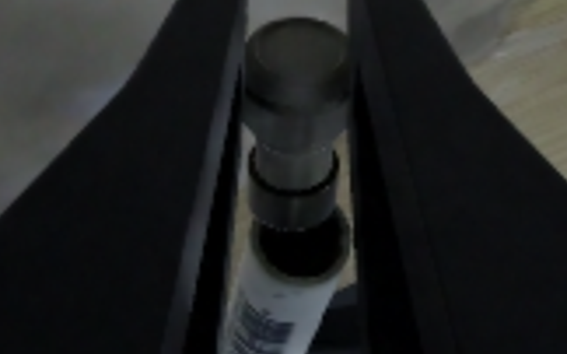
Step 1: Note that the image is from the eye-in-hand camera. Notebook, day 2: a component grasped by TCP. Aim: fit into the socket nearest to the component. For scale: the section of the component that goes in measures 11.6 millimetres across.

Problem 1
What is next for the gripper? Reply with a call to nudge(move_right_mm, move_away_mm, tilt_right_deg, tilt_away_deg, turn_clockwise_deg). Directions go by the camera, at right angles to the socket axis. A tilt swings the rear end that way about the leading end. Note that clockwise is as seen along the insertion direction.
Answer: nudge(3.0, 2.8, 11, -13, 0)
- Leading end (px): [291, 197]
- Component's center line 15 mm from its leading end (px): [296, 109]
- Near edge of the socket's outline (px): [288, 275]
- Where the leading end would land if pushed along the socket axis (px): [275, 246]
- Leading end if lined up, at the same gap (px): [319, 186]
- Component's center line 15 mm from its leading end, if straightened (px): [311, 137]
